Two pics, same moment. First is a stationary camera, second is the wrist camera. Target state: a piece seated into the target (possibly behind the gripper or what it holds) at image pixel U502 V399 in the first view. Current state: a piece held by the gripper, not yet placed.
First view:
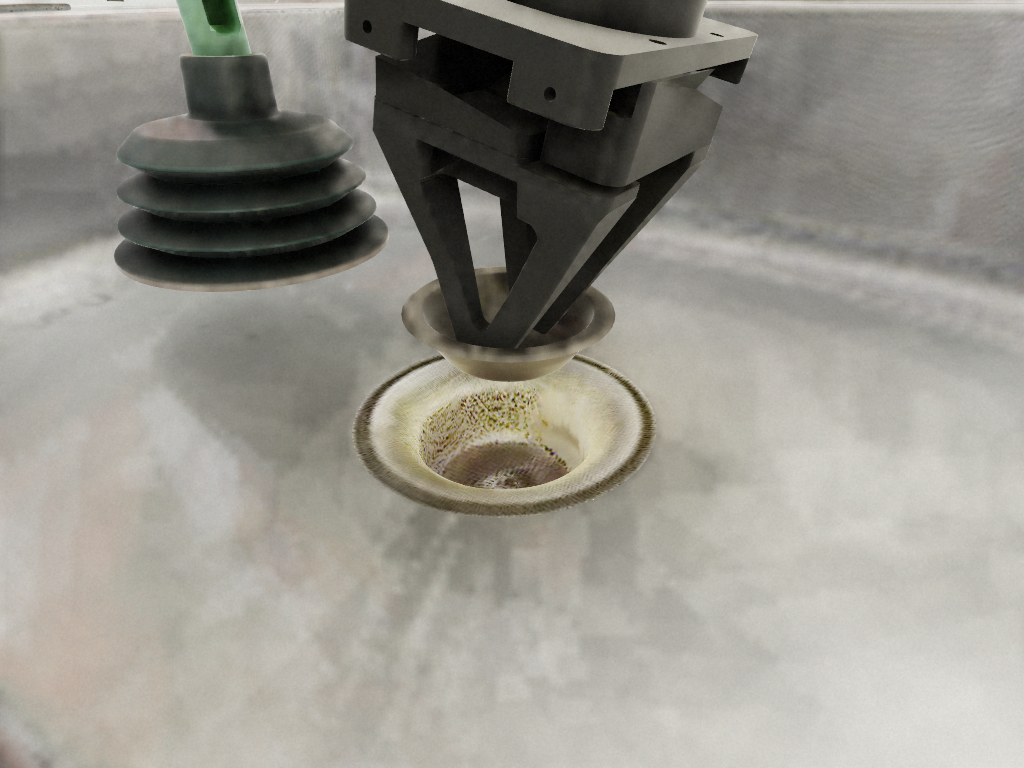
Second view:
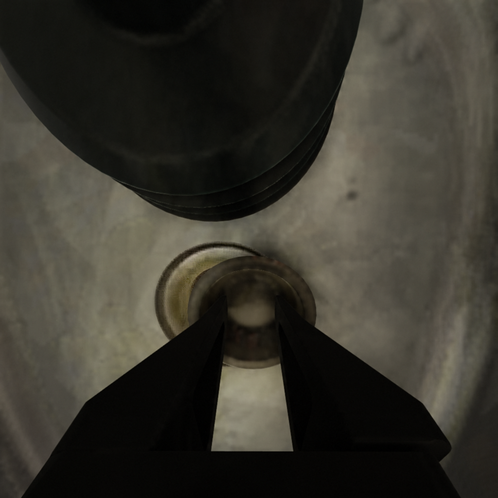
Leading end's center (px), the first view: (508, 352)
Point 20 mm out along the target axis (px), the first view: (500, 343)
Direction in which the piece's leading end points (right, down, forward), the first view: [-0.01, 0.84, 0.54]
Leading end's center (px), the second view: (251, 301)
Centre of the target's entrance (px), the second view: (218, 314)
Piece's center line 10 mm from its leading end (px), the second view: (251, 310)
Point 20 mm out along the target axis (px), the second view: (212, 335)
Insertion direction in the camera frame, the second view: [0.02, -0.22, 0.98]
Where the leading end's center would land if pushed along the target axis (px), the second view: (251, 298)
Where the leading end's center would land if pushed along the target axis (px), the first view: (508, 361)
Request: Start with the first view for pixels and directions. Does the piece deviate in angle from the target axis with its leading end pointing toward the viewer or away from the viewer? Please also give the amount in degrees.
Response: 1.4 degrees away
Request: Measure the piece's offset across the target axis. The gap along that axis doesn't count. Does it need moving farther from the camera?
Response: No.
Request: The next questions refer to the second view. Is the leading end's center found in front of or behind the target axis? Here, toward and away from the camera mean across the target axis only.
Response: In front
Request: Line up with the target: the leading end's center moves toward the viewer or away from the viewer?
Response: Away
